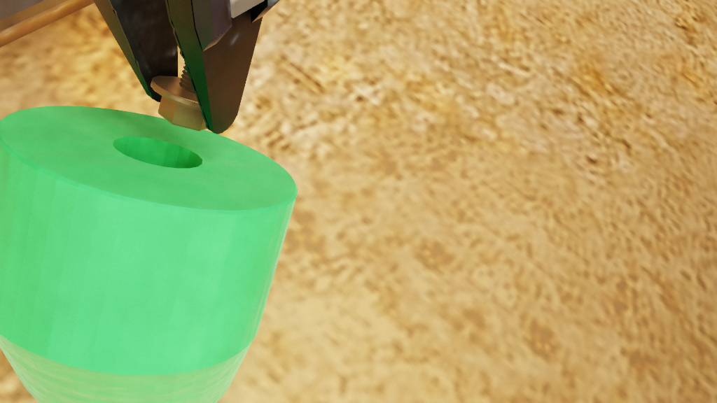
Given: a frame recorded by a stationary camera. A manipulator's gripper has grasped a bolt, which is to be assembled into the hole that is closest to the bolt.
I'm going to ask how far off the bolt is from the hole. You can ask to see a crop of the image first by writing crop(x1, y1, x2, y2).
crop(50, 40, 270, 260)
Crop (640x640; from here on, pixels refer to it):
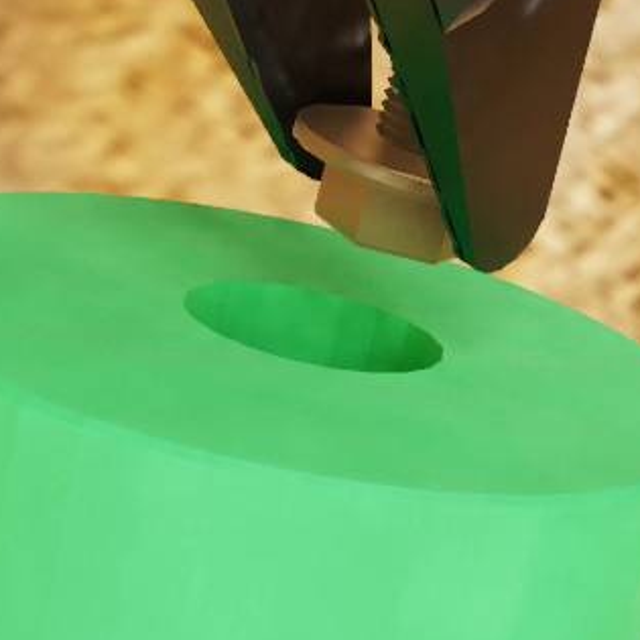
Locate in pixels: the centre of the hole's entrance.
(316, 325)
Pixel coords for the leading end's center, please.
(393, 236)
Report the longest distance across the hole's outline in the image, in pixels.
265
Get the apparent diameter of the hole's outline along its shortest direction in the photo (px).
72
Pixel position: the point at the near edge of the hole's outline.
(305, 363)
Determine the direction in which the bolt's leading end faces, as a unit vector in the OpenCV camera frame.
[-0.33, 0.89, 0.32]
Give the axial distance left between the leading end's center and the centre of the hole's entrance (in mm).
7.8
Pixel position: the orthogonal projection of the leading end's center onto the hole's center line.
(336, 234)
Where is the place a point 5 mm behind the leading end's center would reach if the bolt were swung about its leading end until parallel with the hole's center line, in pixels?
(406, 178)
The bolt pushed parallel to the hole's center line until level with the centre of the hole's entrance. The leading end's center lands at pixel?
(373, 324)
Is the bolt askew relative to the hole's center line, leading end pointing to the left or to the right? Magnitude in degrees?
2° left
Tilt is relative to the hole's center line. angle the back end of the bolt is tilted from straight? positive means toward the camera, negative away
+3°
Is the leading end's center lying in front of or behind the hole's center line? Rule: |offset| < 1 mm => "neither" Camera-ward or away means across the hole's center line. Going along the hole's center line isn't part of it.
Behind
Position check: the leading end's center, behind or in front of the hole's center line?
Behind
